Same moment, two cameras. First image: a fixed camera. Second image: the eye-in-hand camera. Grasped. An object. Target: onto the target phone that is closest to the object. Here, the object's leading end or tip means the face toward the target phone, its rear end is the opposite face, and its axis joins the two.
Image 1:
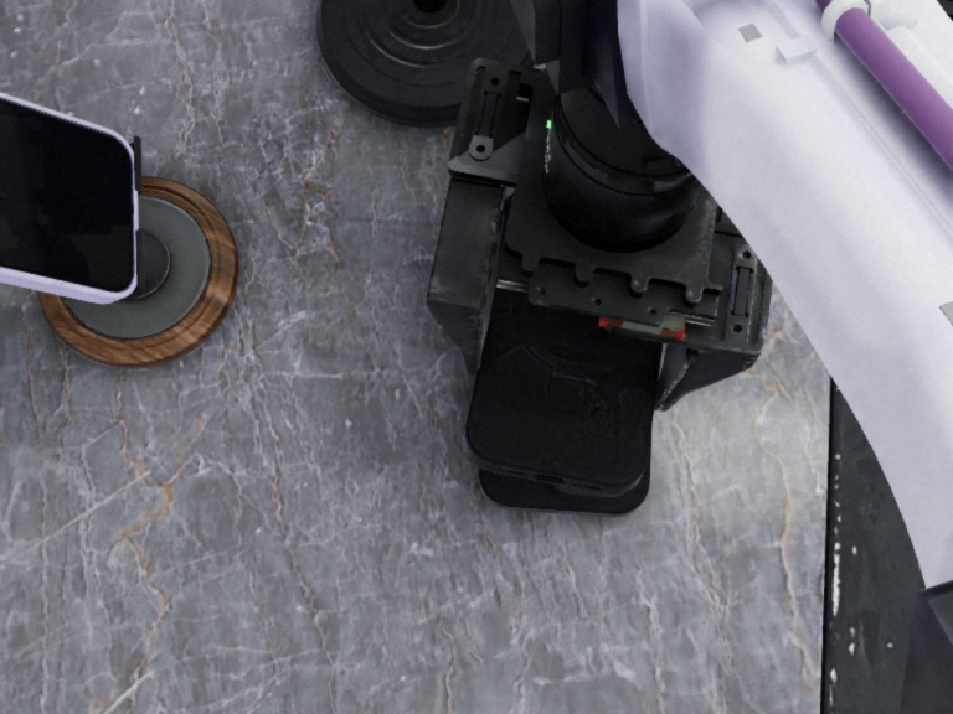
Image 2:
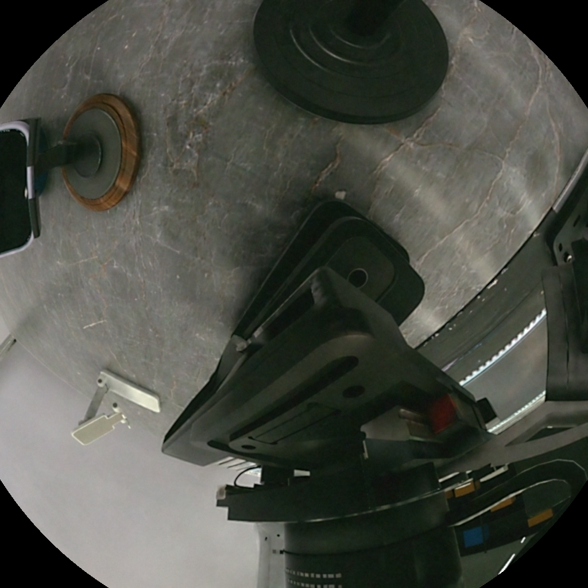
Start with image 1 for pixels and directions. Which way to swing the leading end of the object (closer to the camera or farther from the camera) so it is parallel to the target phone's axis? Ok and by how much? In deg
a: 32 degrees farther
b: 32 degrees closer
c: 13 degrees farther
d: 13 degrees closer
c
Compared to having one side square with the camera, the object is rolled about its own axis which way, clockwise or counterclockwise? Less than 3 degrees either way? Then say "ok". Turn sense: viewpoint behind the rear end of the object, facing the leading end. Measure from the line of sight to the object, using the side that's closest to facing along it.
Counterclockwise
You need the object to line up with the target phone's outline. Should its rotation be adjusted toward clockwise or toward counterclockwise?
It should be adjusted toward counterclockwise.
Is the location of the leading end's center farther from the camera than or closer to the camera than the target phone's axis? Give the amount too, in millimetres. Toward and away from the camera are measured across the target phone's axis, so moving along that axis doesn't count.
1 mm closer
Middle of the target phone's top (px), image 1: (572, 344)
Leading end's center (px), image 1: (575, 326)
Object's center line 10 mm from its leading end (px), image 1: (578, 315)
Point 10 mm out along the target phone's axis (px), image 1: (573, 337)
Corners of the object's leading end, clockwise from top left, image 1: (518, 171), (679, 203), (638, 502), (457, 465)
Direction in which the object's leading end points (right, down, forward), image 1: [-0.08, 0.47, 0.88]
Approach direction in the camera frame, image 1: [0.02, 0.28, 0.96]
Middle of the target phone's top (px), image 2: (309, 311)
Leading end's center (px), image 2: (308, 340)
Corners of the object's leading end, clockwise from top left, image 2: (346, 204), (423, 283), (284, 417), (202, 385)
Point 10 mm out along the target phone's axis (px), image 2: (309, 320)
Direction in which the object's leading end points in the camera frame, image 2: [-0.13, -0.45, 0.88]
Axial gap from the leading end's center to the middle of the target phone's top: 29 mm
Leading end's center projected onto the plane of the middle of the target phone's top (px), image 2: (309, 311)
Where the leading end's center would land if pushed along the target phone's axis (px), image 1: (571, 345)
